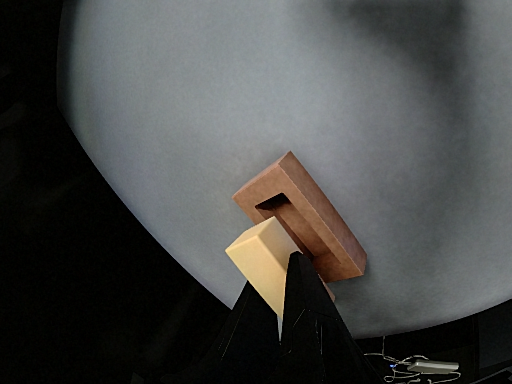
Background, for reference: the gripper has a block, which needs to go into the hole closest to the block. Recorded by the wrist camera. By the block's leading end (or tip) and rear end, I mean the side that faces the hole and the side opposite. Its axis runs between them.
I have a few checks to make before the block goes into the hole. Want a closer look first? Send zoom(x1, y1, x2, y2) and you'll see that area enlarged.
zoom(200, 150, 410, 360)
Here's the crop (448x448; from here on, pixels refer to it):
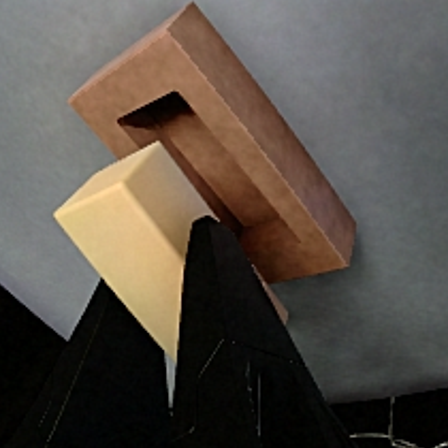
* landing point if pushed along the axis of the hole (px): (227, 181)
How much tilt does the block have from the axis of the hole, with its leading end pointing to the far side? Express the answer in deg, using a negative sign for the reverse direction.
14
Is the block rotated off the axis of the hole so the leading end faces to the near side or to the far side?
far side
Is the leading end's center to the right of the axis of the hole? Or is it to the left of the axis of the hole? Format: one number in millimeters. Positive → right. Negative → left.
3.9
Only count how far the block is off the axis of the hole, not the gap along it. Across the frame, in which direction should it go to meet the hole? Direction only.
left
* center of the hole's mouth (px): (211, 183)
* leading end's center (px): (195, 245)
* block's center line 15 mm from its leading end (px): (175, 282)
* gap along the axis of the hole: 25.6 mm
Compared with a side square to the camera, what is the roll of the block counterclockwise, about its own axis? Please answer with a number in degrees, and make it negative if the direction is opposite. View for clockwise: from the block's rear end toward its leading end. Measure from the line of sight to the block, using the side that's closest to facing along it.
-32
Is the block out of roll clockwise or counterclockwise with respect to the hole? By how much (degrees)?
1° counterclockwise
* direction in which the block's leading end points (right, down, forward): [0.43, -0.31, 0.85]
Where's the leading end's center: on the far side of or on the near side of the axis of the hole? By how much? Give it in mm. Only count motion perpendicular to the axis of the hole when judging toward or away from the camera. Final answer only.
4.0 mm to the near side
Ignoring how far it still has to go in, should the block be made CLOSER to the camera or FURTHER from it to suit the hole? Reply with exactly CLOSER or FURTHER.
FURTHER
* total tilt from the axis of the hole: 14°
